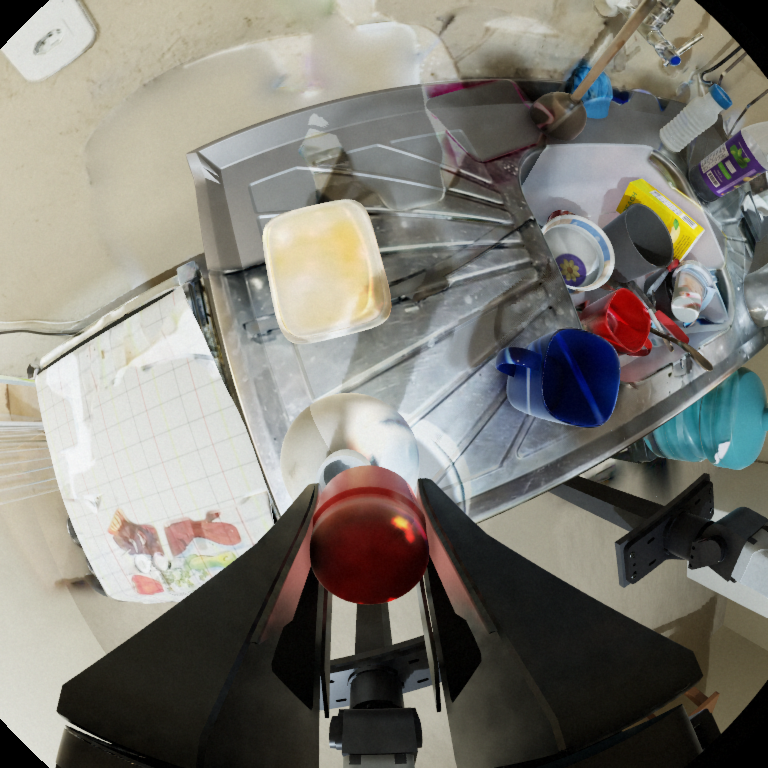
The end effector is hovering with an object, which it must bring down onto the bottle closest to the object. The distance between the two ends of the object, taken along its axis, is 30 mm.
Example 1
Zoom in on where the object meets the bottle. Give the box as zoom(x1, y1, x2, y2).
zoom(300, 420, 470, 590)
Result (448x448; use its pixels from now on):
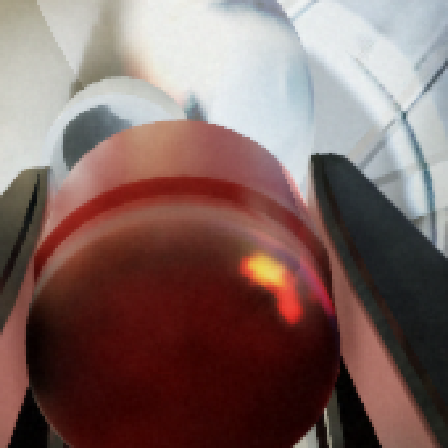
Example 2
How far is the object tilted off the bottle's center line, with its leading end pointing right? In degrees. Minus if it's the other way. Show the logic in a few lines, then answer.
Leading end at [179, 239]
30 mm back along its center line: [184, 373]
If it were straight, that would be at [181, 357]
The difference has a component of 2.7 px right
At about 12.94 px/mm, that's 2.7 / 12.94 = 0.2 mm
Its back end leans asin(0.2 / 30) = 0° that way
Answer: 0
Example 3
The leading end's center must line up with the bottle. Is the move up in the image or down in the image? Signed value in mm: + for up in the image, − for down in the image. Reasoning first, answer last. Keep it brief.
Leading end at [179, 239], bottle at [116, 168]
Gap along the axis ≈ 34.3 mm
Pushed straight on, it lands at [179, 165]
Its miss has a component of 3.4 px up in the image
Scale that way ≈ 6.65 px/mm
Offset = 3.4 / 6.65 = 0.5 mm
Answer: -0.5
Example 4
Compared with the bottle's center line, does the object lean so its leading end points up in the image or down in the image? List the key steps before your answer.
Leading end at [179, 239]
30 mm back along its center line: [184, 373]
If it were straight, that would be at [181, 357]
The difference has a component of 16.6 px down in the image
At about 11.15 px/mm, that's 16.6 / 11.15 = 1.5 mm
Its back end leans asin(1.5 / 30) = 3° that way, so its leading end points up in the image
Answer: up
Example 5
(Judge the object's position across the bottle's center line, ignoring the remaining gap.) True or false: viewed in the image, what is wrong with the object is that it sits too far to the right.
True
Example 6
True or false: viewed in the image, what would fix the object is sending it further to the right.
False
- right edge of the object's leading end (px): [308, 236]
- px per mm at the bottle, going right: 6.9
